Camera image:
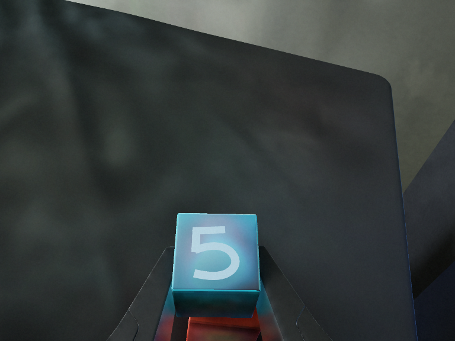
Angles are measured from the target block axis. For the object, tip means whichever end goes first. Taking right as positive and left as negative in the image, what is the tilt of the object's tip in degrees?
3.0°
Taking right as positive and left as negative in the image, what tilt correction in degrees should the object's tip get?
-3.0°
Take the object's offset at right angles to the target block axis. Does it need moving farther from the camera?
Yes.
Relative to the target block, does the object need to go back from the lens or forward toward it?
Back from the lens, 1 mm.
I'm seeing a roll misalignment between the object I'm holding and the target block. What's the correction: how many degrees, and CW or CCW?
4.4° CW
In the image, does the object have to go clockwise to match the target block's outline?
Yes.
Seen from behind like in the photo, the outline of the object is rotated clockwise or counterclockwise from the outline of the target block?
counterclockwise
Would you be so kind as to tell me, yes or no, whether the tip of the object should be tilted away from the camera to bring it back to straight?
No
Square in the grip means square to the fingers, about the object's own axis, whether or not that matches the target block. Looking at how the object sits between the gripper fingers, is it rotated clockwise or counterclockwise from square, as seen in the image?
Clockwise
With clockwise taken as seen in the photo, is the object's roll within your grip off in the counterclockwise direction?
No
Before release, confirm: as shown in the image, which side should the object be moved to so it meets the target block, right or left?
Right
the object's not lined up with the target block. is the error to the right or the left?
to the left
